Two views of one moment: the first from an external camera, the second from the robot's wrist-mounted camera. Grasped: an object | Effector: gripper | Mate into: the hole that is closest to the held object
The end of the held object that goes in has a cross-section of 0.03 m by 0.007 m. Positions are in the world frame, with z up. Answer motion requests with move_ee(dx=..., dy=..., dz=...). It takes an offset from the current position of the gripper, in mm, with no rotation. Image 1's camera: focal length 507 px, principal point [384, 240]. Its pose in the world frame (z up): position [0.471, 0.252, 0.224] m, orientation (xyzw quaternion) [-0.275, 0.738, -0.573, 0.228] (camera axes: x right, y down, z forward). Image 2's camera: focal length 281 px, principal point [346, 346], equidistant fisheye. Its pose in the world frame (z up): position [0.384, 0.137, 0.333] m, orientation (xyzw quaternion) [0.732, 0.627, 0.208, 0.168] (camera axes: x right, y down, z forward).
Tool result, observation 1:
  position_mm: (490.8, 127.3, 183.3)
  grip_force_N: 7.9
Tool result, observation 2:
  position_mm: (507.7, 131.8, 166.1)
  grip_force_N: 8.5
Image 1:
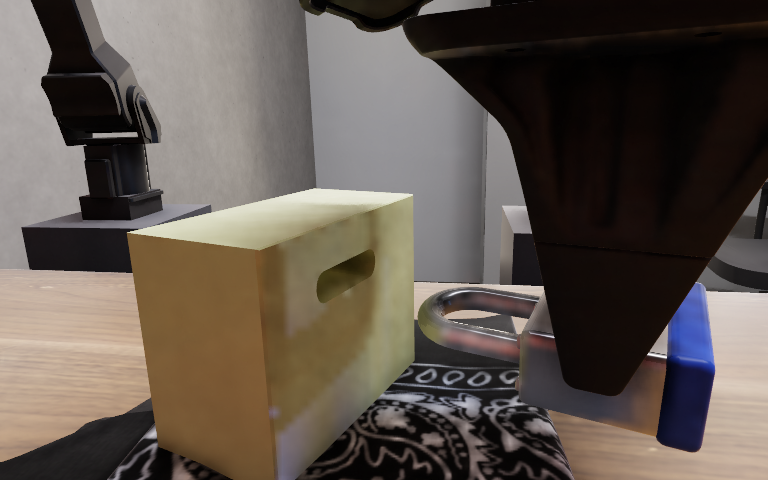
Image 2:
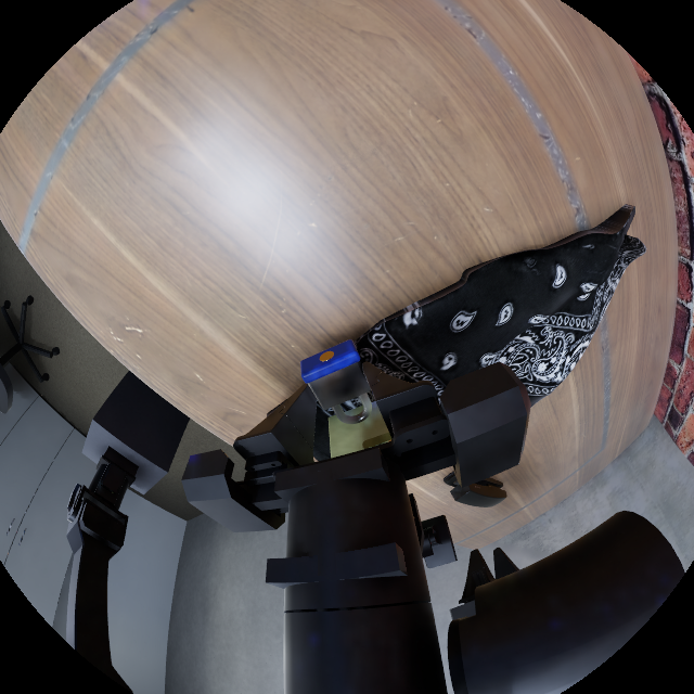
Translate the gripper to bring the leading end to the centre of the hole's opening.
move_ee(dx=15.5, dy=14.3, dz=10.7)
